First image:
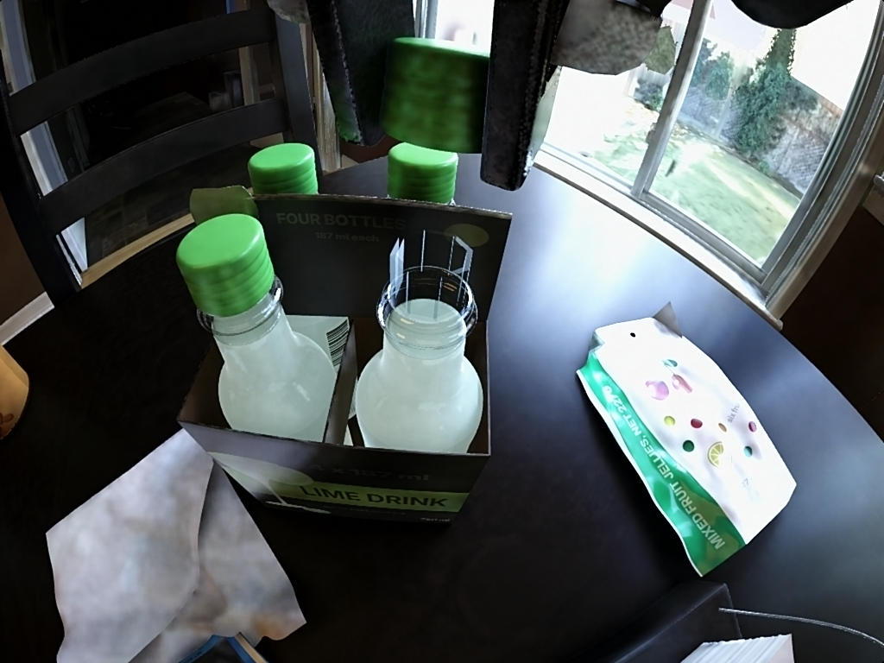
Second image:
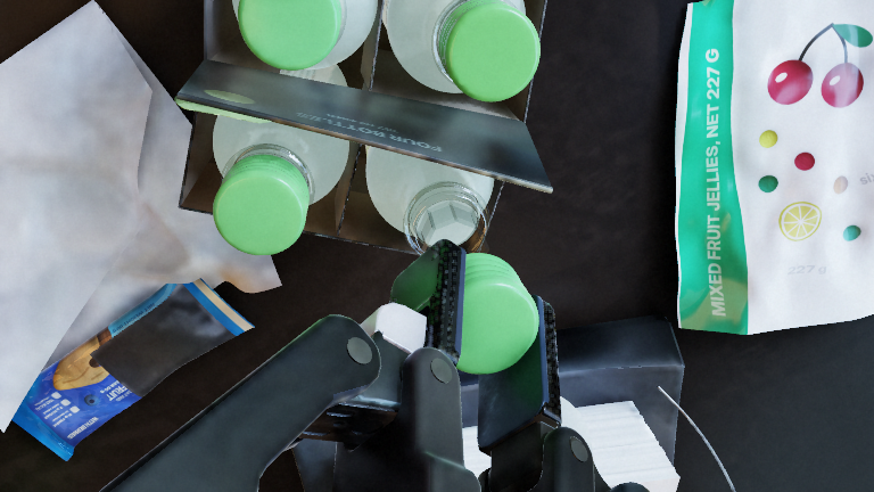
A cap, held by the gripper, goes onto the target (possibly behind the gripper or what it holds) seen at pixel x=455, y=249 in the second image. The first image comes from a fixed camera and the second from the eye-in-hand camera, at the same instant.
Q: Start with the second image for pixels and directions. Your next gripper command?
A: Swing the cap's rear end 4 degrees to the left, pivoting on its leading end. Then slide it straight on.
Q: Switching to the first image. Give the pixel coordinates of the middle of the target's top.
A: (432, 252)
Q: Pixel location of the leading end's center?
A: (443, 131)
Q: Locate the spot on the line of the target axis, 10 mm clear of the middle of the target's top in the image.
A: (435, 217)
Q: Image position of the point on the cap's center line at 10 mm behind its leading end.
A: (451, 83)
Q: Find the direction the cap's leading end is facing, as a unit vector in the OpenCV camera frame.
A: [-0.16, 0.67, 0.73]
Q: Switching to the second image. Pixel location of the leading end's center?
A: (471, 296)
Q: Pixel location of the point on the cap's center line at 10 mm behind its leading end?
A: (480, 315)
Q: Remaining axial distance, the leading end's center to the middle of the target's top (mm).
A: 30.7 mm
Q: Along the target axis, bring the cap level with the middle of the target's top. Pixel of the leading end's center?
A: (455, 248)
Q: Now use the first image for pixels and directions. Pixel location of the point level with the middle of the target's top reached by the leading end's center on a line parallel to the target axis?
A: (432, 251)
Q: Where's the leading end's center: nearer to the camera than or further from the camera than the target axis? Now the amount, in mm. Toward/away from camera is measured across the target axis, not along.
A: Further, 0.4 mm
